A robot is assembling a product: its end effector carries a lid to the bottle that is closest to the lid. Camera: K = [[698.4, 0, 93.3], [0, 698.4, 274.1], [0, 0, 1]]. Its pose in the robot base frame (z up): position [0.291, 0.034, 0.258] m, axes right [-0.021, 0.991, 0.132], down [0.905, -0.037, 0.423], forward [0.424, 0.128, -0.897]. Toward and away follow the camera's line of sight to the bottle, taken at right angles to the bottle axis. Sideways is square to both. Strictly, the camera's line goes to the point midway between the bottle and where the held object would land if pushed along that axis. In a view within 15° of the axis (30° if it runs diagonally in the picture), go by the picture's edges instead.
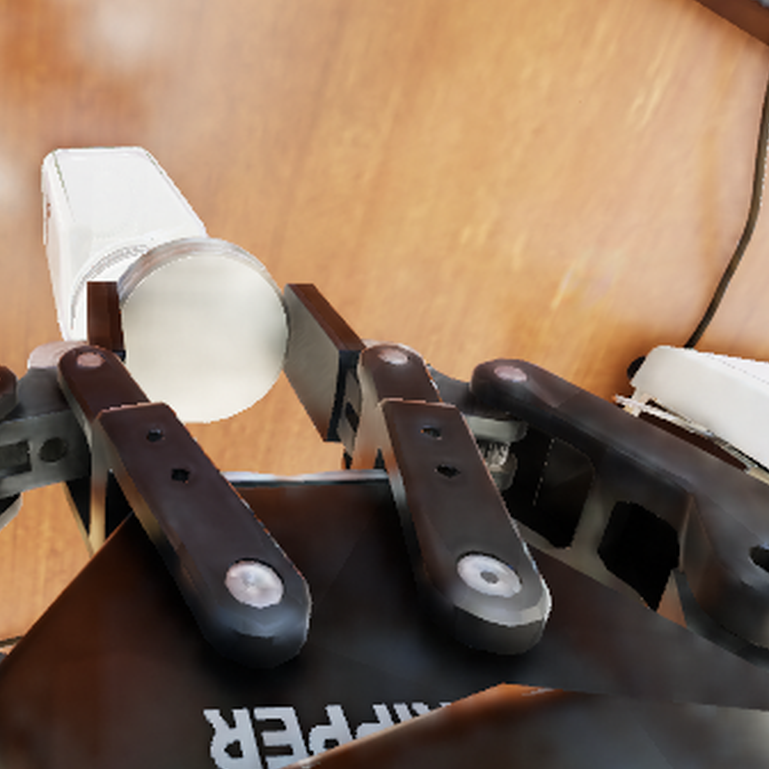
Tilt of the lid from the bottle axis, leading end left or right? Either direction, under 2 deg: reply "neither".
neither
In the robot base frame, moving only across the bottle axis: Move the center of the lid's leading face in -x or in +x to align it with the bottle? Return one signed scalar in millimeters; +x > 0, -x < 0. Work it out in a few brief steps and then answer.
Move right ≈ -10.1 mm, along [-0.43, 0.90, 0.00]
Move away from the camera ≈ 0.2 mm, along [0.90, 0.43, 0.00]
x: -10.1 × -0.43 + 0.2 × 0.9 = 4.5 mm
Answer: 4.5
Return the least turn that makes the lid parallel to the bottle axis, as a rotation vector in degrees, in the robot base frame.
[-5, 11, 0]
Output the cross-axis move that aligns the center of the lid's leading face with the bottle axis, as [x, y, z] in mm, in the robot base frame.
[4.6, -9.0, 0.0]
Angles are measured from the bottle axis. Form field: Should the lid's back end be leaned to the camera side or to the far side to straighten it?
The back end should be leaned 12° to the far side.
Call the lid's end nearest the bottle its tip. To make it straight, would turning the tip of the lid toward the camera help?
Yes
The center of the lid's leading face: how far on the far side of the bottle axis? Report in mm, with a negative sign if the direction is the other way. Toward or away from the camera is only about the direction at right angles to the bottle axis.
-0.2
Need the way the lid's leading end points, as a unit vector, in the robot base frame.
[0.19, 0.09, -0.98]
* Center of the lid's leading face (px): [192, 324]
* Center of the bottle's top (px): [151, 330]
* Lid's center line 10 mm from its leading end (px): [200, 337]
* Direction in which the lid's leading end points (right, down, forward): [-0.04, -0.25, 0.97]
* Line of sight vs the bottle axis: 32 deg
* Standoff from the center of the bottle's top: 5.5 mm
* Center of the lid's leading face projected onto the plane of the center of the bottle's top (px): [187, 313]
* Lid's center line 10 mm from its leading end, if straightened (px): [203, 344]
